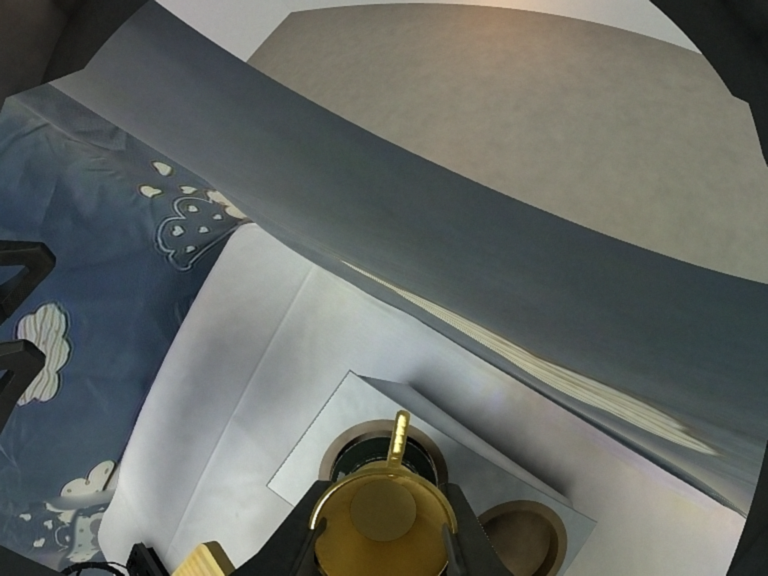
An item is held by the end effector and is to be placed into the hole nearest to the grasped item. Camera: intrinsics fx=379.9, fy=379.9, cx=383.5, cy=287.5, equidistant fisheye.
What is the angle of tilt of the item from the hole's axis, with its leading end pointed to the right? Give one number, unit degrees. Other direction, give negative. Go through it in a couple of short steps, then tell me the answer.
Leading end at (383, 488)
50 mm back along its center line: (383, 505)
If it were straight, that would be at (383, 520)
The difference has a component of 0.5 px to the left
At about 3.11 px/mm, that's 0.5 / 3.11 = 0.2 mm
Its tail end leans asin(0.2 / 50) = 0° that way
Final answer: 0
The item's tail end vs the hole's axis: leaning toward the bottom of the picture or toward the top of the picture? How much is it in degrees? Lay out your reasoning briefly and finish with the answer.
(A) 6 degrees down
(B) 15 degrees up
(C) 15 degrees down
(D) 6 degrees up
Leading end at (383, 488)
50 mm back along its center line: (383, 505)
If it were straight, that would be at (383, 520)
The difference has a component of 14.3 px toward the top of the picture
At about 2.81 px/mm, that's 14.3 / 2.81 = 5.1 mm
Its tail end leans asin(5.1 / 50) = 6° that way, so its leading end points toward the bottom of the picture
Final answer: D
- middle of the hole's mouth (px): (383, 482)
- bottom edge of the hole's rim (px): (383, 531)
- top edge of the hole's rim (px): (383, 430)
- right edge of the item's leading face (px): (437, 486)
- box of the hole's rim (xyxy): [329, 430, 437, 531]
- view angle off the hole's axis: 12 degrees
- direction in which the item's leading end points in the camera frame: [0.00, 0.40, 0.92]
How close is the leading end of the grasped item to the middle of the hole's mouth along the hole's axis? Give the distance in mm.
Can't tell exactly from nearly end-on: about 1 to 21 mm. A side view would help.
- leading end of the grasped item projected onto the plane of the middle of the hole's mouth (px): (383, 483)
